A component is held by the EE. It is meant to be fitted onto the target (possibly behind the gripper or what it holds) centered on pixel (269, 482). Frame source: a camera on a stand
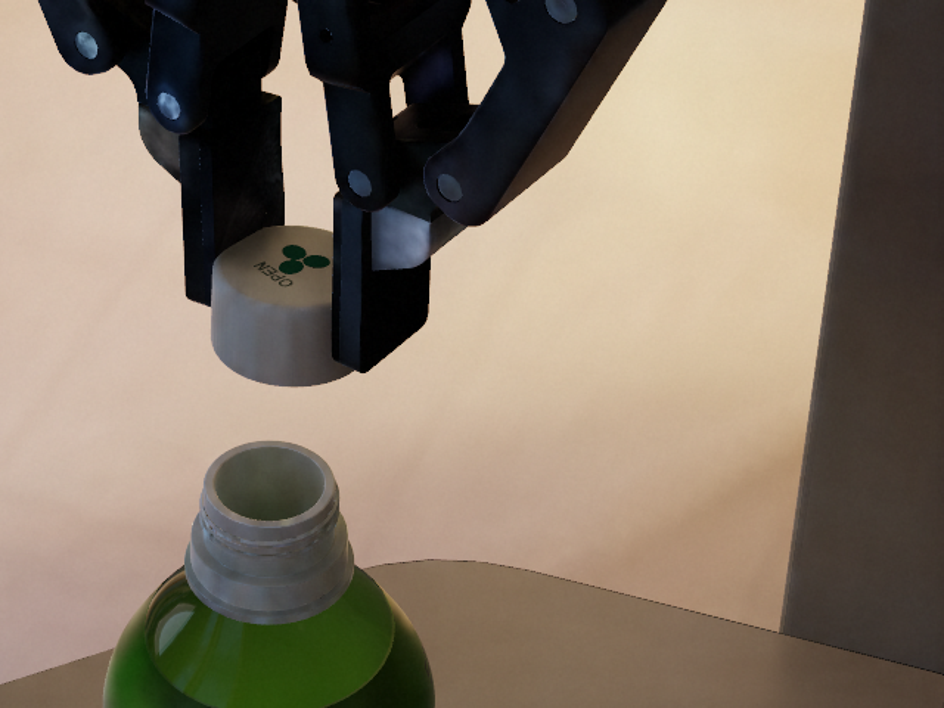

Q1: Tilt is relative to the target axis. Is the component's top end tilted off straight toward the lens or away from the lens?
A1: Away from the lens, 5 degrees.
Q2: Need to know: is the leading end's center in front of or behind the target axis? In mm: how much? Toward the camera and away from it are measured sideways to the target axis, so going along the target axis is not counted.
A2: Behind, 8.2 mm
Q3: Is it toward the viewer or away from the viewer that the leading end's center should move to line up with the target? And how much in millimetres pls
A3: Toward, 8.2 mm
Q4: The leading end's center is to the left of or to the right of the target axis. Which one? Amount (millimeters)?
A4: Right, 4.1 mm
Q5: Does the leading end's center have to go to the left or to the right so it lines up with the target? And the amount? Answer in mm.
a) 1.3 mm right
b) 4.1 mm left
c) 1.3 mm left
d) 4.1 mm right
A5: b
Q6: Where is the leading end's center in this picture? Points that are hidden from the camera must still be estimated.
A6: [291, 344]
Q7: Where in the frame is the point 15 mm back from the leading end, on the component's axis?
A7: [293, 276]
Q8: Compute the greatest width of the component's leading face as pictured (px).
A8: 162 px
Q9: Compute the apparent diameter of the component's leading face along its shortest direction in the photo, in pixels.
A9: 91 px
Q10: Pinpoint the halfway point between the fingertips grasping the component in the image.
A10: [306, 312]
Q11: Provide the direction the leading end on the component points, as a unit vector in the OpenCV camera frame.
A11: [-0.06, 0.82, 0.56]
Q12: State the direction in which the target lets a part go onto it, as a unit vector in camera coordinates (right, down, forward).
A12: [-0.04, 0.77, 0.64]
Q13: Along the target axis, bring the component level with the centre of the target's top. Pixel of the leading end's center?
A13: [291, 454]
